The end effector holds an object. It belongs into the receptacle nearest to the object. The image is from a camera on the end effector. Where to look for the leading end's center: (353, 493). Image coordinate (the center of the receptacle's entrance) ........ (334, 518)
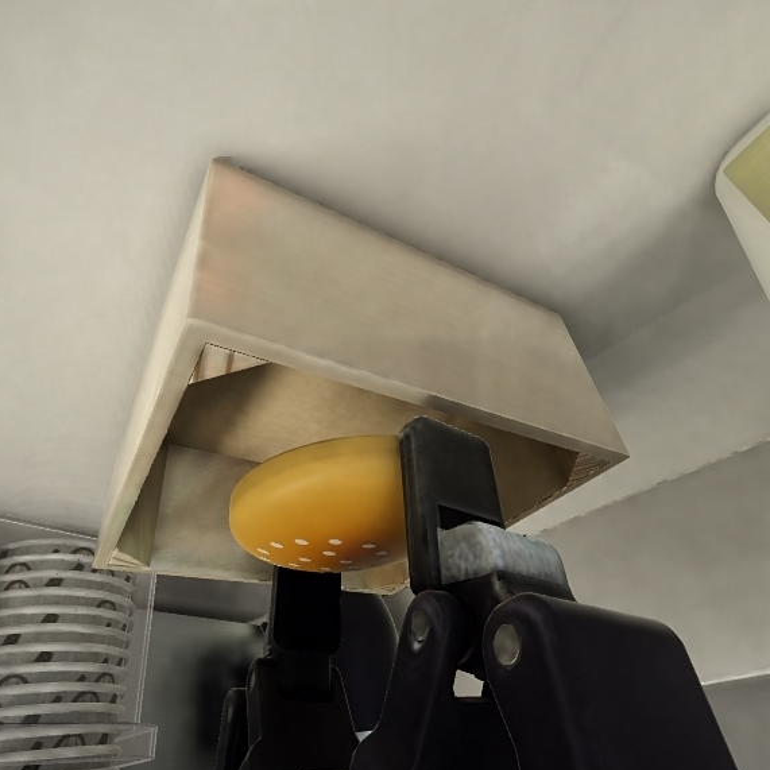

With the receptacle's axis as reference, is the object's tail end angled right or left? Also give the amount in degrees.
Right, 1 degree

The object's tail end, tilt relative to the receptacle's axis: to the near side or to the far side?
Far side

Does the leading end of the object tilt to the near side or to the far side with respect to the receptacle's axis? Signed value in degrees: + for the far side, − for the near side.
-4

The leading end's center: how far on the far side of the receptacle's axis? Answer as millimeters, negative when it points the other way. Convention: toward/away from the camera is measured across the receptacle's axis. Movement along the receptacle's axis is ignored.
-28

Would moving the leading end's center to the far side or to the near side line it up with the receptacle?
Far side

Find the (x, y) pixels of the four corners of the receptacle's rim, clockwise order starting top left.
(205, 340), (610, 460), (388, 591), (106, 566)

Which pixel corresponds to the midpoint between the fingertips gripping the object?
(360, 476)

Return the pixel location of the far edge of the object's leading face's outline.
(355, 533)

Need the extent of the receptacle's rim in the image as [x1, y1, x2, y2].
[106, 340, 610, 591]

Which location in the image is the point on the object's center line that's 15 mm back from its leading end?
(360, 544)

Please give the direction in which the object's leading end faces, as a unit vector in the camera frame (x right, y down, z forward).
[-0.10, -0.85, 0.51]

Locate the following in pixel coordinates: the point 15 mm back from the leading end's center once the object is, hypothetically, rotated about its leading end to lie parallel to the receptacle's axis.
(359, 542)

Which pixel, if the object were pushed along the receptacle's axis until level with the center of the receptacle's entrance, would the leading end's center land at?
(351, 474)
